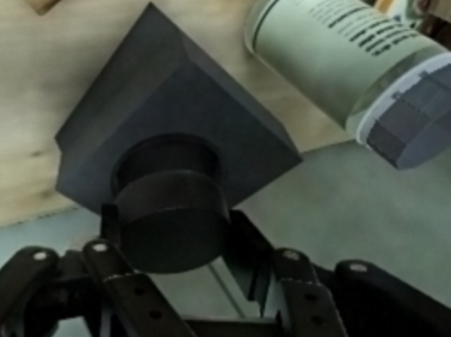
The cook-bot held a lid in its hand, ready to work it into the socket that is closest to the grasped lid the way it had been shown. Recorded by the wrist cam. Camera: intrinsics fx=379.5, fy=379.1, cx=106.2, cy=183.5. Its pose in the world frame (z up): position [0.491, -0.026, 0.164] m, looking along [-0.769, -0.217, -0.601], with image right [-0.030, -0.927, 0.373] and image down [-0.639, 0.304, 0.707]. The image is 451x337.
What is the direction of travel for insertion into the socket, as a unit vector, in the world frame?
[-0.15, -0.38, -0.91]
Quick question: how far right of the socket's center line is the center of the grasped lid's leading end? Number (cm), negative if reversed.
-0.23
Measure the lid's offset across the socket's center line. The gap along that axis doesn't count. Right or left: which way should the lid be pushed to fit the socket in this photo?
It should be pushed to the right.
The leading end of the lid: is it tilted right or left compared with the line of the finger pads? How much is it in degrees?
2 degrees left
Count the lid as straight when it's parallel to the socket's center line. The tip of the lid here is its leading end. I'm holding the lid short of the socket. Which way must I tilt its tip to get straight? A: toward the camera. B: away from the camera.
B
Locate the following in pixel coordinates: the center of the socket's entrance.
[168, 181]
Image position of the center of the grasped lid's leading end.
[167, 208]
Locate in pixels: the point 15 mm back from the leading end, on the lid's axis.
[171, 235]
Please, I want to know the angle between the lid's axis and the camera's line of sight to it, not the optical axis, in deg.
51
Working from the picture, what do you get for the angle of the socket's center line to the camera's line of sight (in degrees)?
42
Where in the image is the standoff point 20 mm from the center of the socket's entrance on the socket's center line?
[172, 211]
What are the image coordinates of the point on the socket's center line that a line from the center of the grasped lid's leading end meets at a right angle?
[172, 208]
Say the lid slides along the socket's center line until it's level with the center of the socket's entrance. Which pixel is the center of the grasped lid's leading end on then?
[163, 181]
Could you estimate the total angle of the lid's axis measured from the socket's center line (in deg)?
6
